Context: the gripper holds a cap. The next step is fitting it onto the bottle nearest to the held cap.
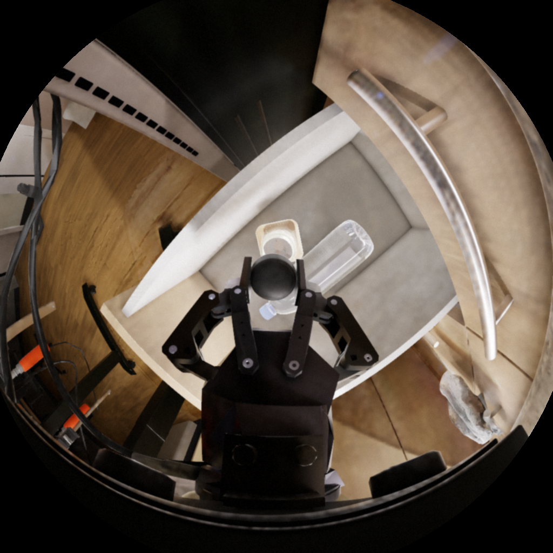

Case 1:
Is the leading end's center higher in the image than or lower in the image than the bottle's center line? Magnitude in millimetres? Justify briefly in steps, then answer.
Leading end at (273, 274), bottle at (277, 252)
Gap along the axis ≈ 28.2 mm
Pushed straight on, it lands at (274, 267)
Its miss has a component of 14.2 px down in the image
Scale that way ≈ 0.96 px/mm
Offset = 14.2 / 0.96 = 14.8 mm
So: 14.8 mm lower
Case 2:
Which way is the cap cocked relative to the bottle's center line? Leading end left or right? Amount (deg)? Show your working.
Leading end at (273, 274)
10 mm back along its center line: (273, 278)
If it were straight, that would be at (272, 277)
The difference has a component of 0.6 px right
At about 1.18 px/mm, that's 0.6 / 1.18 = 0.5 mm
Its rear end leans asin(0.5 / 10) = 3° that way, so its leading end points left
So: 3° left
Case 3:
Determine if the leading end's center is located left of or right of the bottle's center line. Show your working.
Leading end at (273, 274), bottle at (277, 252)
Gap along the axis ≈ 28.2 mm
Pushed straight on, it lands at (274, 267)
Its miss has a component of 2.7 px left
Scale that way ≈ 0.98 px/mm
Offset = 2.7 / 0.98 = 2.8 mm
So: left
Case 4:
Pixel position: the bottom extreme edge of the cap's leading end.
(273, 294)
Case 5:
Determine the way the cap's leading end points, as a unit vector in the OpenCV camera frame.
[-0.01, -0.37, 0.93]
